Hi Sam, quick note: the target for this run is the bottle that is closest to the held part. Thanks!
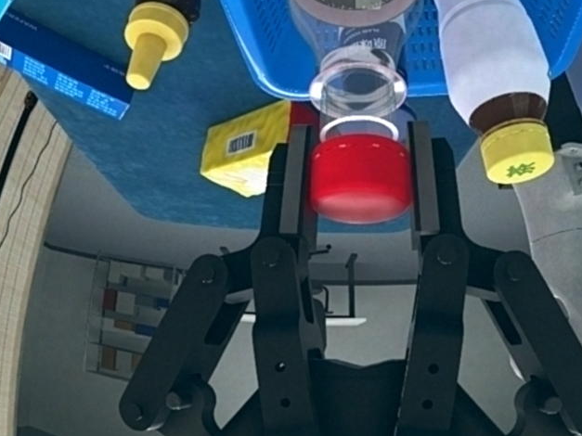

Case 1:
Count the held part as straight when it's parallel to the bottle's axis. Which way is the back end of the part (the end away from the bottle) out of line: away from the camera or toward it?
Toward it

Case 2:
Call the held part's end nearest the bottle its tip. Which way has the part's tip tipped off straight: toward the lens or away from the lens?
Away from the lens, by 1.9°.

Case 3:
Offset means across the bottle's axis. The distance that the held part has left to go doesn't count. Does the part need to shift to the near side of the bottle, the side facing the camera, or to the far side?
near

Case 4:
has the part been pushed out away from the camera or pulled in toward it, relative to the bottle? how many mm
pushed out away from the camera, 3.0 mm

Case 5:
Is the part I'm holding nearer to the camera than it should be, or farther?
It's farther than it should be.
